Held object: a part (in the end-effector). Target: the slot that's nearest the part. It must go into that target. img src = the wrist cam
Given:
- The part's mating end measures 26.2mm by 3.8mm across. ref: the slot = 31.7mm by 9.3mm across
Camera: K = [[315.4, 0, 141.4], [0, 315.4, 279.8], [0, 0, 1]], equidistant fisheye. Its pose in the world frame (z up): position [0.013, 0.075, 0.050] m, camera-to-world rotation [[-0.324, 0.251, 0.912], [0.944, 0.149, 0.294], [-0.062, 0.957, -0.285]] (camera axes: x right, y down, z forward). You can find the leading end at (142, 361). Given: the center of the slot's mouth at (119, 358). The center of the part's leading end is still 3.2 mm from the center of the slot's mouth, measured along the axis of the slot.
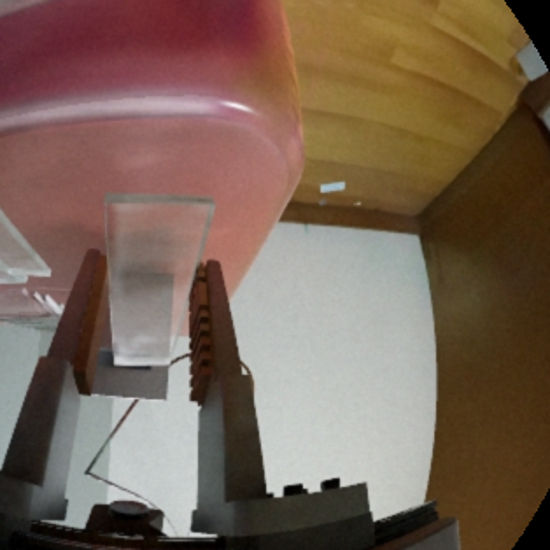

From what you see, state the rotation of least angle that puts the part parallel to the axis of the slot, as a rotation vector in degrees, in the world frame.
[-7, 20, 2]
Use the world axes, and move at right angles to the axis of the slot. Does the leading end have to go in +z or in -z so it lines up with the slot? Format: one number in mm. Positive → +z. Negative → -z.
-0.9
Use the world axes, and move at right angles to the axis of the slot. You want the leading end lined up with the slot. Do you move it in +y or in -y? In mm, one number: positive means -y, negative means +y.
10.6
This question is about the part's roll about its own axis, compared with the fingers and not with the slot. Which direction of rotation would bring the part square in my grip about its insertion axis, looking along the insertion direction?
Clockwise
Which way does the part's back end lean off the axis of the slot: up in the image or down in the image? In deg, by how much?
22° up
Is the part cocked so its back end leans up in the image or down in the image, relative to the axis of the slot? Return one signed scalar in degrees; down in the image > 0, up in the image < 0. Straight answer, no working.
-22
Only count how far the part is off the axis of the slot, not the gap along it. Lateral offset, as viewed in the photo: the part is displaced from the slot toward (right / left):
Right
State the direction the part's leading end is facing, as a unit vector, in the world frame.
[0.88, 0.29, 0.37]
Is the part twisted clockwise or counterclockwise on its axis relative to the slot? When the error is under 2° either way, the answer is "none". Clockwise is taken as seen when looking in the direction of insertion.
counterclockwise
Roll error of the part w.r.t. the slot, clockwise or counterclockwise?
counterclockwise
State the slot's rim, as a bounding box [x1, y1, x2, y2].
[86, 346, 152, 370]
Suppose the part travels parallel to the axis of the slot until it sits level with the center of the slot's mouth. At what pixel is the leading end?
(142, 361)
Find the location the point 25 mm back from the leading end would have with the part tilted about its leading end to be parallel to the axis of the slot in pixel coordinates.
(141, 359)
